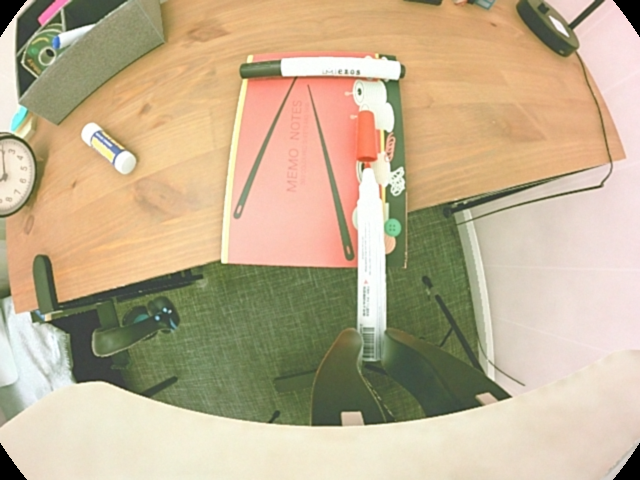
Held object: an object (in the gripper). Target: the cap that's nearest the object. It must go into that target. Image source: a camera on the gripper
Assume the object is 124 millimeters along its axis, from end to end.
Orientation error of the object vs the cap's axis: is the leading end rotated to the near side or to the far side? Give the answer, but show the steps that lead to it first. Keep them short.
If it were straight, the object would be seen about 72° from end-on
It's seen about 57° from end-on
Its rear end leans 72 - 57 = 15° to the near side, so its leading end points to the far side
Answer: Far side
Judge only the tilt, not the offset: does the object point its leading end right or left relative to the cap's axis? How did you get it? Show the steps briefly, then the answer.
Leading end at (367, 163)
50 mm back along its center line: (370, 233)
If it were straight, that would be at (366, 237)
The difference has a component of 3.5 px right
At about 1.57 px/mm, that's 3.5 / 1.57 = 2.2 mm
Its rear end leans asin(2.2 / 50) = 3° that way, so its leading end points left
Answer: Left
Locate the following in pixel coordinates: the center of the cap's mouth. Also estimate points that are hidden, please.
(366, 159)
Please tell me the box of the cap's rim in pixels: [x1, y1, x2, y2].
[357, 156, 375, 162]
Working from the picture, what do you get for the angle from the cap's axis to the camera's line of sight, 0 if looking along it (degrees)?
71
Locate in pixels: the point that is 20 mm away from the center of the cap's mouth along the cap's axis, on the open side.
(366, 187)
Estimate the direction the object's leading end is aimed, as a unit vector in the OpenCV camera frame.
[0.03, -0.96, 0.29]
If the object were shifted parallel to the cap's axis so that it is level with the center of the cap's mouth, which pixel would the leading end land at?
(367, 160)
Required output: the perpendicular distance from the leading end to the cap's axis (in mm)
1.9
